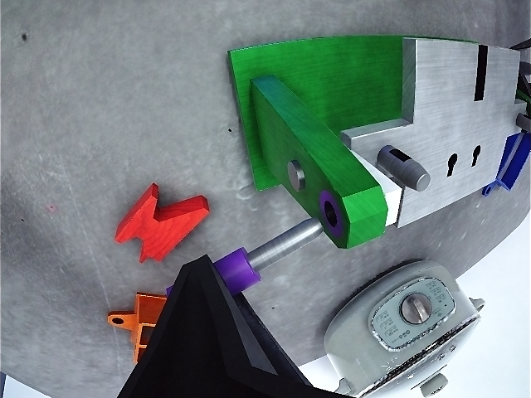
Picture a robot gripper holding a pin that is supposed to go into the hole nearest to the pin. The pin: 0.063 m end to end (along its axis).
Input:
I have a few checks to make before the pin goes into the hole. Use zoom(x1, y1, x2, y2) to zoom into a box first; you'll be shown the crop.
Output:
zoom(250, 180, 360, 290)
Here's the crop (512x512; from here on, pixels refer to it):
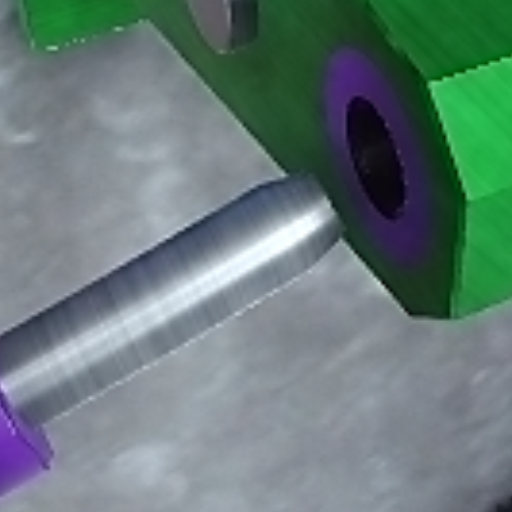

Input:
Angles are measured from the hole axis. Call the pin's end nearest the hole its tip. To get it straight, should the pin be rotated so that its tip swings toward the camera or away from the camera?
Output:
Away from the camera

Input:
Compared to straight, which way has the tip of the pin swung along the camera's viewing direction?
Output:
Toward the camera

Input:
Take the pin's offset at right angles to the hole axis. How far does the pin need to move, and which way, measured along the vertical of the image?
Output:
2.0 mm toward the top

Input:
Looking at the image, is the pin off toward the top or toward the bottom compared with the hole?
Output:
It's off toward the bottom of the image.

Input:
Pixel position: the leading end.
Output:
[327, 202]

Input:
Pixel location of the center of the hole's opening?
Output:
[376, 158]

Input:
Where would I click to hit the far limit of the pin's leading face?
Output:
[320, 202]

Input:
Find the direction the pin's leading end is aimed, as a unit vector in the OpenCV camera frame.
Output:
[0.86, -0.50, 0.02]

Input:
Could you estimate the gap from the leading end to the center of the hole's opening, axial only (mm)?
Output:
4.1

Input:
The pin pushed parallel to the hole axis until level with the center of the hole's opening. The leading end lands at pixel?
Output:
[373, 185]
